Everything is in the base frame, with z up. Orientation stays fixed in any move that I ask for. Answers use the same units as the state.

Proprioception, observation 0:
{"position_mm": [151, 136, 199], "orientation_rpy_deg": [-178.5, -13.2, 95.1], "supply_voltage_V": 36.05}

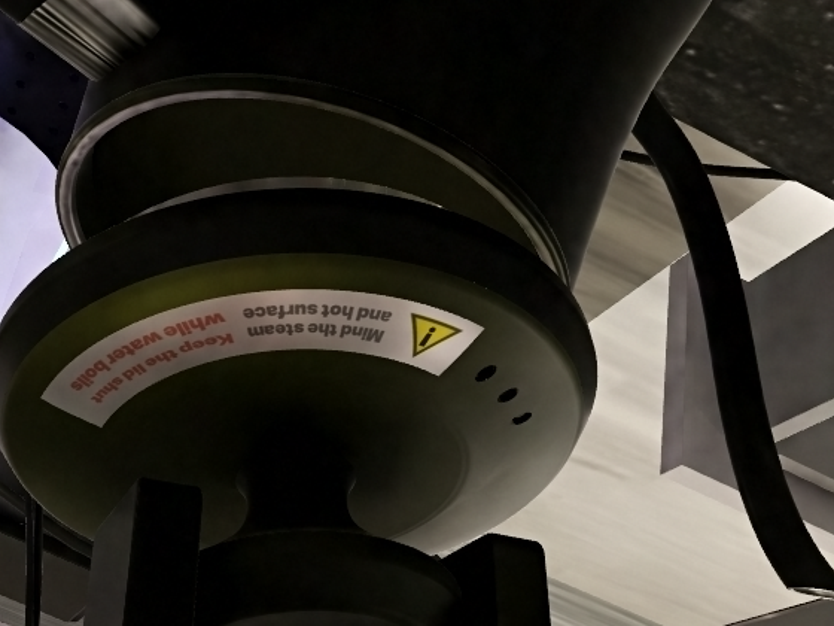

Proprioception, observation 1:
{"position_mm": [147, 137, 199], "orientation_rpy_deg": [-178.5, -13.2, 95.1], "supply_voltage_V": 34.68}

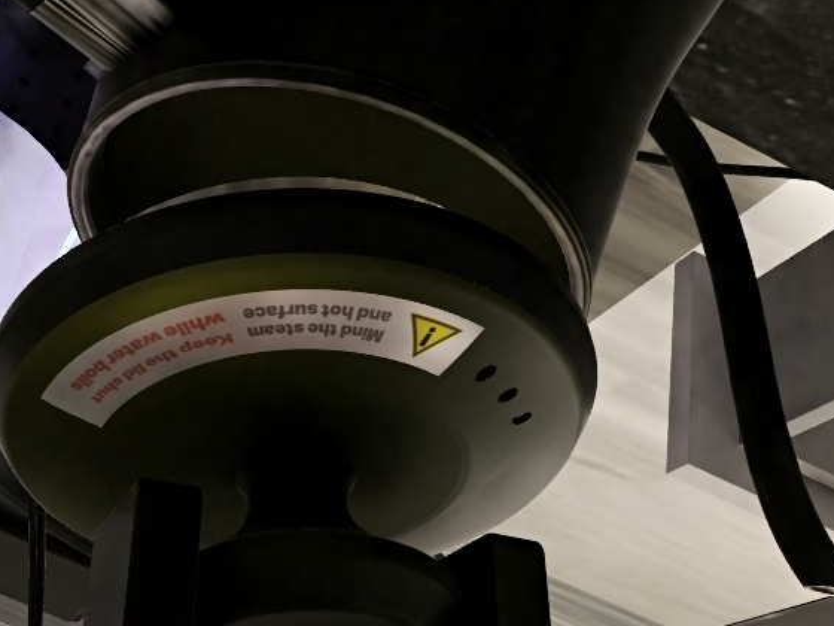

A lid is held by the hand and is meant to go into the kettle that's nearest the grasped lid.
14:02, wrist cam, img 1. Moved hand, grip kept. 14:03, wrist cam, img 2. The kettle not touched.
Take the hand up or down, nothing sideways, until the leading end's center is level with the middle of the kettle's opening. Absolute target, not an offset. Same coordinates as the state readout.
[147, 137, 184]
